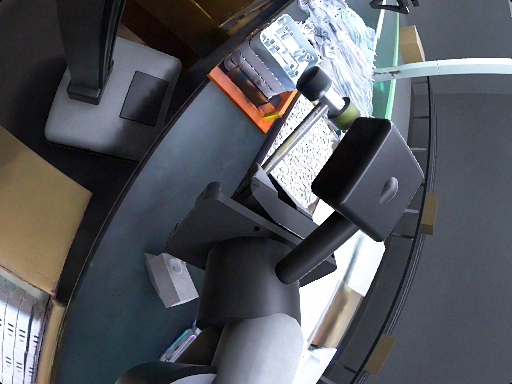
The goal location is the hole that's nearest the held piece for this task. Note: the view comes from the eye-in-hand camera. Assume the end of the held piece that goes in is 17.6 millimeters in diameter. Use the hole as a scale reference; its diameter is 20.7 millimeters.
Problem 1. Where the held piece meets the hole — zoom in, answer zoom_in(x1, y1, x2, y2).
zoom_in(140, 220, 240, 320)
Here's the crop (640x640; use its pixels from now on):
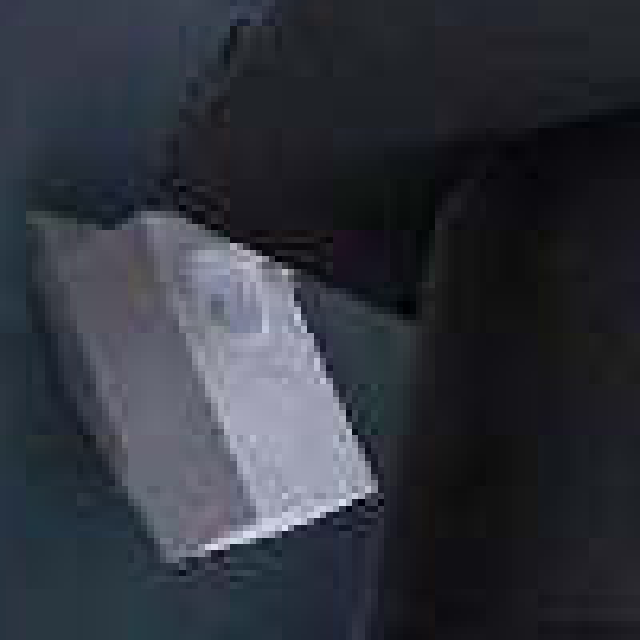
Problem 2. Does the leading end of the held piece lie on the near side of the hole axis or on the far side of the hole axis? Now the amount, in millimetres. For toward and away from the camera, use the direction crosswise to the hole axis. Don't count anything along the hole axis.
Hard to tell from this view: somewhere between 10.0 mm to the near side and 1.0 mm to the far side. I'd look again from closer, or from another side.
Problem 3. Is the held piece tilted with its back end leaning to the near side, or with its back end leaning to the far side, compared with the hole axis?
Near side
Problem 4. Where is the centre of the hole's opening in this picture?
[229, 292]
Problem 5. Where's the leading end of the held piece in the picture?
[279, 268]
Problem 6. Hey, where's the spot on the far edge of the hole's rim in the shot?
[252, 279]
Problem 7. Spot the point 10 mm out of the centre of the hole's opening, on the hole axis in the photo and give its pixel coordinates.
[263, 273]
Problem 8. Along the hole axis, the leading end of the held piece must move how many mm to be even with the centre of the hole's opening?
14.2 mm
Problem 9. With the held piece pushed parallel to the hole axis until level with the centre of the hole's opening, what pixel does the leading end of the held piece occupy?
[230, 295]
